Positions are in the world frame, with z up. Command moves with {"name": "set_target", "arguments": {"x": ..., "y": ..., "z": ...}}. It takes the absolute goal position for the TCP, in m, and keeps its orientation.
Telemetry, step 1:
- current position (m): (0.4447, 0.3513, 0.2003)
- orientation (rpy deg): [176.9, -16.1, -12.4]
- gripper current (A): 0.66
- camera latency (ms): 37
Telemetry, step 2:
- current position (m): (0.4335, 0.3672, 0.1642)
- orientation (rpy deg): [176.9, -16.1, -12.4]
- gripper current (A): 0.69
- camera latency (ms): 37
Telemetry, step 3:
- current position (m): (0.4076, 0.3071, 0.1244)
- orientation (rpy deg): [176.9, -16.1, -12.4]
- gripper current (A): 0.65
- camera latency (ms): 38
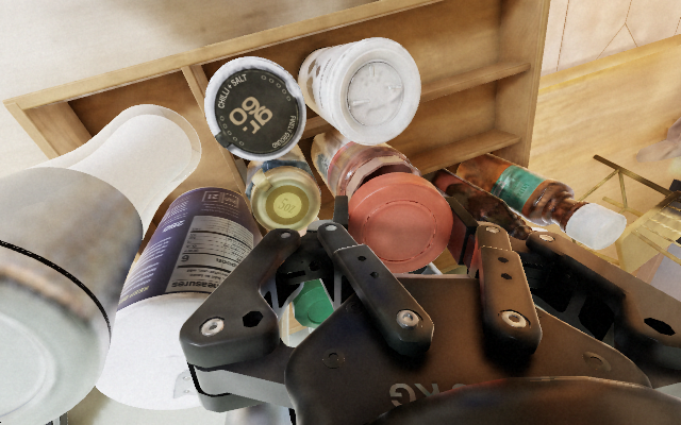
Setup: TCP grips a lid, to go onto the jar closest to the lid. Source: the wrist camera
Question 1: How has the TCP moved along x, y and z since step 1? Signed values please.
(-0.0371, -0.0442, -0.0759)
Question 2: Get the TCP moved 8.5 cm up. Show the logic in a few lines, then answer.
Now at (0.4076, 0.3071, 0.1244)
Move by (0.0000, 0.0000, 0.0850)
x: 0.4076 + 0.0000 = 0.4076
y: 0.3071 + 0.0000 = 0.3071
z: 0.1244 + 0.0850 = 0.2094
Answer: {"name": "set_target", "arguments": {"x": 0.4076, "y": 0.3071, "z": 0.2094}}
